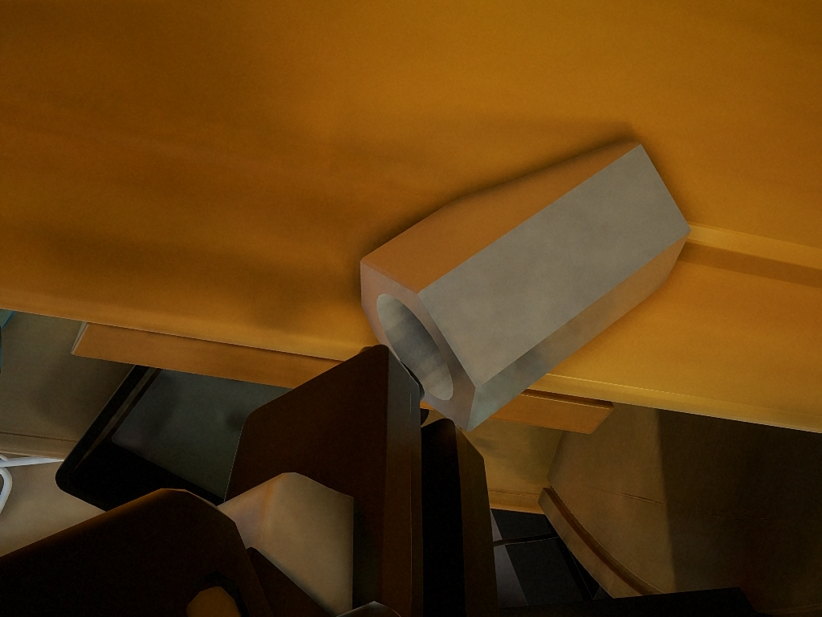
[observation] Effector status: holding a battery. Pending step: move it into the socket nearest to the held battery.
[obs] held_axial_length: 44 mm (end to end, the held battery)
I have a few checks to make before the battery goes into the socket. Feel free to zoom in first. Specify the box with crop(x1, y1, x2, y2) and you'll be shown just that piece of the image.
crop(280, 240, 480, 440)
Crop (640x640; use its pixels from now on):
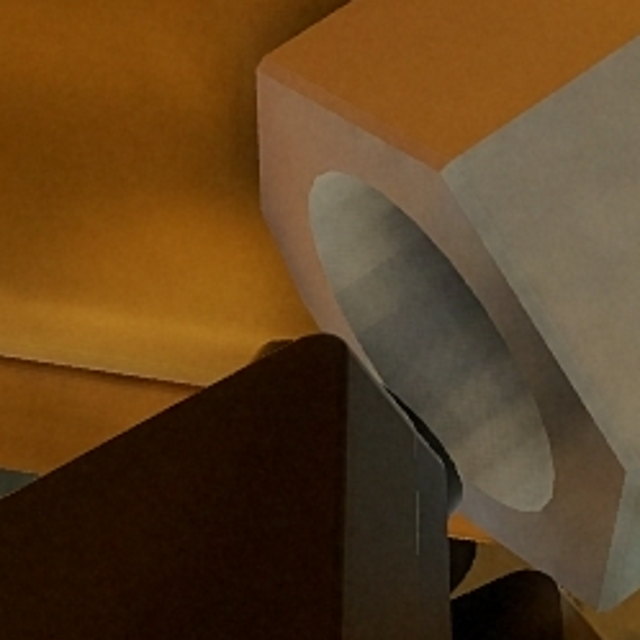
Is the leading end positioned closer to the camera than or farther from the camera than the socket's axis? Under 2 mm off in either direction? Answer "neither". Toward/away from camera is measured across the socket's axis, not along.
neither
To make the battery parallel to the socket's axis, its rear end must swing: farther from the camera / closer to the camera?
Farther
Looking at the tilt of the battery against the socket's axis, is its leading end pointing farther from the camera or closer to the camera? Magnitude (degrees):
6.5° farther
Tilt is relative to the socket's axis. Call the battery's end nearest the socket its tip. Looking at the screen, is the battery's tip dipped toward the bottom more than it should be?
No
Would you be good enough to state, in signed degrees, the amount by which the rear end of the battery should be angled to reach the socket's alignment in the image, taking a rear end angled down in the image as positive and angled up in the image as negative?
-17.0°
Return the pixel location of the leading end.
(363, 422)
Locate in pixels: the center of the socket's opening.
(428, 343)
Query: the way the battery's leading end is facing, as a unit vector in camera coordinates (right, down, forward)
[0.55, -0.71, 0.44]
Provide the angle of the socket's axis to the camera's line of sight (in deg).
71.2
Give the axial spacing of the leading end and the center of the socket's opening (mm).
3.8
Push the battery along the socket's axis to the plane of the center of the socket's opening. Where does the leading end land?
(435, 372)
